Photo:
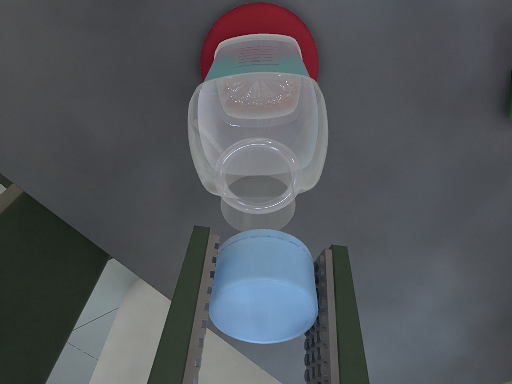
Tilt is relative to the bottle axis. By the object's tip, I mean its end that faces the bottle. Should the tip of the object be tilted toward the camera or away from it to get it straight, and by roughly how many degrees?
Away from the camera, 2°
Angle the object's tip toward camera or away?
away
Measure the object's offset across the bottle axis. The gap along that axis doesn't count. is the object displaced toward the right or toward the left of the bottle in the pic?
toward the right
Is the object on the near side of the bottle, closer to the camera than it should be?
No
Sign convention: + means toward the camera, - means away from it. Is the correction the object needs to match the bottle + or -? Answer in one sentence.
The correction is +.
